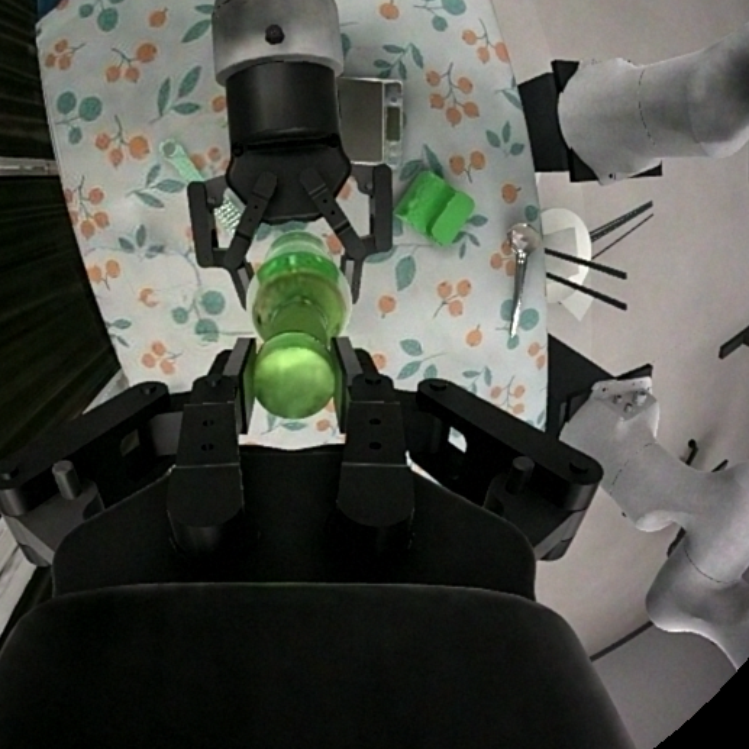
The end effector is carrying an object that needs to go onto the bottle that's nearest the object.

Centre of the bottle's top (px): (299, 339)
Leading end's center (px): (293, 365)
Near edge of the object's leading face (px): (294, 329)
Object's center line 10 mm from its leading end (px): (293, 377)
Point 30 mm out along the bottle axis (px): (299, 367)
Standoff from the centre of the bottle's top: 27.6 mm
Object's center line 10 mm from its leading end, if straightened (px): (293, 377)
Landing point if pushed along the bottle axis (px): (294, 340)
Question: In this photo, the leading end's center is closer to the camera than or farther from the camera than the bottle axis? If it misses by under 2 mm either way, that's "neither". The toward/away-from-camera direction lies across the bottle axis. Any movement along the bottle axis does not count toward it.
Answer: neither
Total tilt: 0.8°
